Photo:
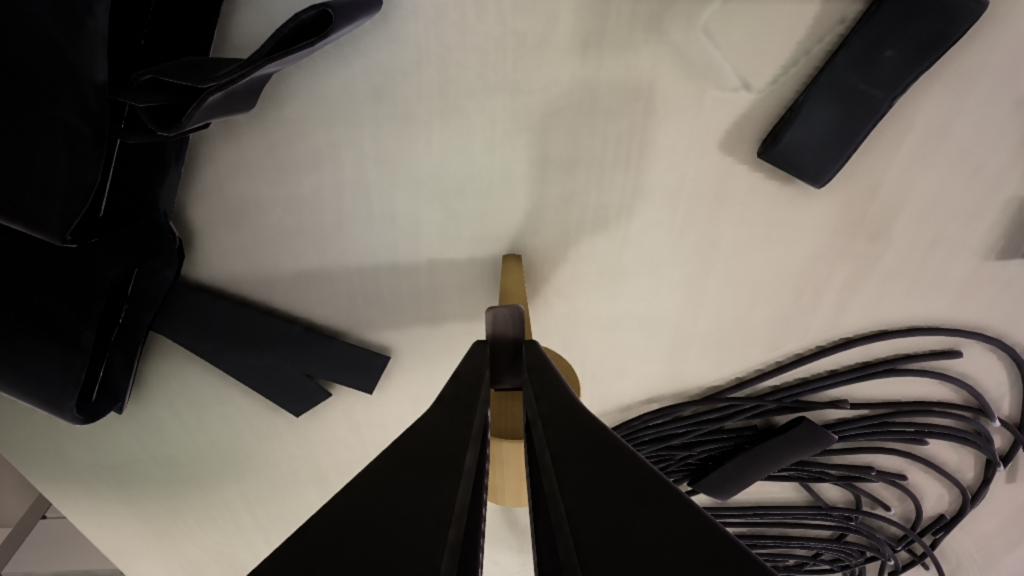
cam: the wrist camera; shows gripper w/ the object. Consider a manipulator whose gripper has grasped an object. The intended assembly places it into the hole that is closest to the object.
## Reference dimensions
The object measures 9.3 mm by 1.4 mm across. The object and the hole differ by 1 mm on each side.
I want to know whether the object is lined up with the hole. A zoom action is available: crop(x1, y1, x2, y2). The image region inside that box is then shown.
crop(420, 240, 670, 490)
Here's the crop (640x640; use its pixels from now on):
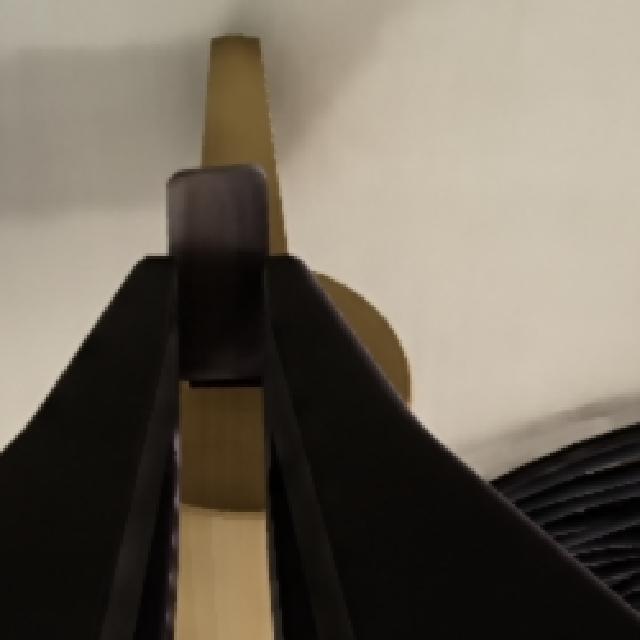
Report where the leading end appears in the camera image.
[220, 375]
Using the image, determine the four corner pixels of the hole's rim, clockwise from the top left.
[188, 362], [299, 359], [301, 385], [187, 388]
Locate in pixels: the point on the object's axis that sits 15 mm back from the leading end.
[215, 223]
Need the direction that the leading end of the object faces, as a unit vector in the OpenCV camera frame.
[0.03, 0.93, 0.36]
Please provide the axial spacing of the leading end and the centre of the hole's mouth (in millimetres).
10.2
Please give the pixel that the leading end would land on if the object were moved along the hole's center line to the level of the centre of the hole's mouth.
[223, 448]
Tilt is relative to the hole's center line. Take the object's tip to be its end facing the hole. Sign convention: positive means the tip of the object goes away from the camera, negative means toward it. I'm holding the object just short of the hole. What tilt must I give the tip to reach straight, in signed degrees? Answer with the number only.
17
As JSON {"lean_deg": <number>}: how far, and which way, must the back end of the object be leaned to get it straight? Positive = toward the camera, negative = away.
{"lean_deg": 17}
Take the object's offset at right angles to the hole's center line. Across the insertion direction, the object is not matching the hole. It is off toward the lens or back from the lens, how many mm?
Toward the lens, 9.3 mm.
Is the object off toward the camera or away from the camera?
toward the camera
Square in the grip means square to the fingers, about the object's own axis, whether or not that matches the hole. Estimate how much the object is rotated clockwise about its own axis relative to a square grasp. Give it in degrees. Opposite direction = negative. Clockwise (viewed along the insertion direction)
-2
